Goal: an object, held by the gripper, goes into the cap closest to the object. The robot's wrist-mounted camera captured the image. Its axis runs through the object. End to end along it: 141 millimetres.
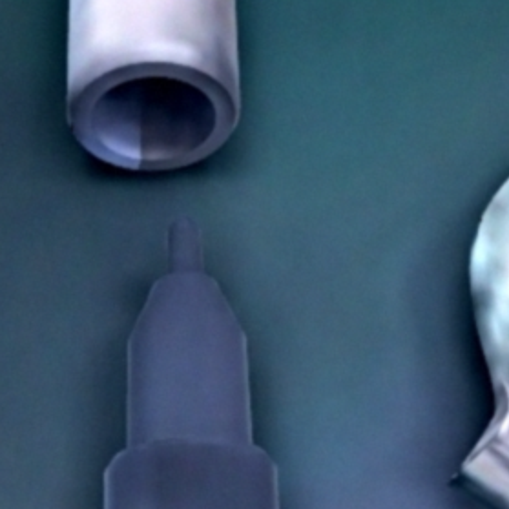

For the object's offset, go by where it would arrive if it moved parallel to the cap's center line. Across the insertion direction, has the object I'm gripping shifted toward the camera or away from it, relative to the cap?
It has shifted toward the camera.

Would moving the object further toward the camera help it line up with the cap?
No

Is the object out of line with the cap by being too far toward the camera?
Yes

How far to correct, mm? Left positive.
2.5 mm
